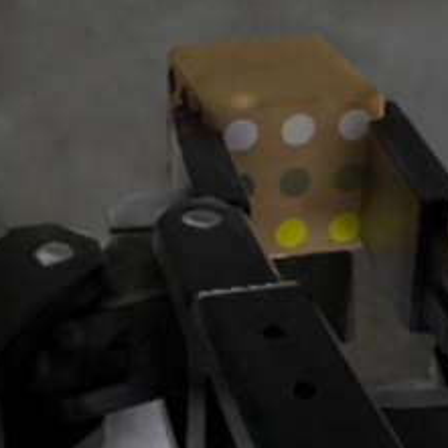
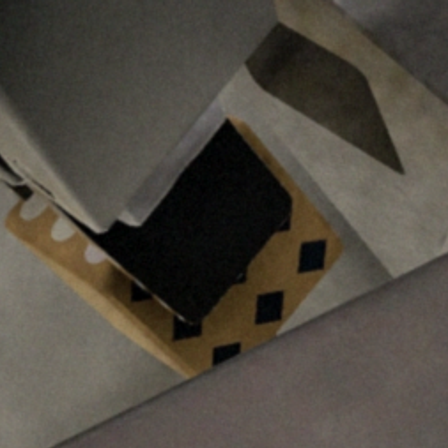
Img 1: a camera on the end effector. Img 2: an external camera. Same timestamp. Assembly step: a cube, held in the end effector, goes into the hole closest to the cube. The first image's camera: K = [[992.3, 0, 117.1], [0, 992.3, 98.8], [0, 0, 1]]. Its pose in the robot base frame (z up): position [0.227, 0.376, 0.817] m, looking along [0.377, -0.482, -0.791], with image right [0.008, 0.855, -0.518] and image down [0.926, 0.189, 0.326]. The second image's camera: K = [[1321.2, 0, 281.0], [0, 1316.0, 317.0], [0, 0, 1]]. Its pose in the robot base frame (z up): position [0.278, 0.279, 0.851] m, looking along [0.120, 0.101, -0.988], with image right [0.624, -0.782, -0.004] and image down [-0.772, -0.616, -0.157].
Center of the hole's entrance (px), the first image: [268, 285]
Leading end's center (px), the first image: [261, 217]
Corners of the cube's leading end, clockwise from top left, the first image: [164, 187], [309, 172], [371, 250], [204, 270]
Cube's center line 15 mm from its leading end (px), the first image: [265, 141]
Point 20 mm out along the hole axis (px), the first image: [273, 190]
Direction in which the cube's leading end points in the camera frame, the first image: [0.01, 0.92, 0.40]
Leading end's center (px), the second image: [241, 158]
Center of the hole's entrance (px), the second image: [304, 79]
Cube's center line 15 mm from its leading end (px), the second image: [173, 237]
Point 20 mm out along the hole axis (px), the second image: [218, 183]
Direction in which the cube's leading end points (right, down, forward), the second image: [0.63, -0.76, 0.14]
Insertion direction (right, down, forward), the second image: [0.62, -0.77, 0.12]
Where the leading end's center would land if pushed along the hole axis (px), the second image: [309, 76]
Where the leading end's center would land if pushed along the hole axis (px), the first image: [257, 291]
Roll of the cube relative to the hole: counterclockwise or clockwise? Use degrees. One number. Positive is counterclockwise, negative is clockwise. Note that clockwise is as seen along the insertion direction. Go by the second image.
+21.6
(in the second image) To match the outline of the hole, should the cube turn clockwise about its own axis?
Yes
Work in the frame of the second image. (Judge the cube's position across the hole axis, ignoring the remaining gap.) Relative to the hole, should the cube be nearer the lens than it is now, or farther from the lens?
Farther
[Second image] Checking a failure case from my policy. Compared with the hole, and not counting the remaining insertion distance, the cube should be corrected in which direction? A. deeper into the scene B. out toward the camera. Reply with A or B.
A
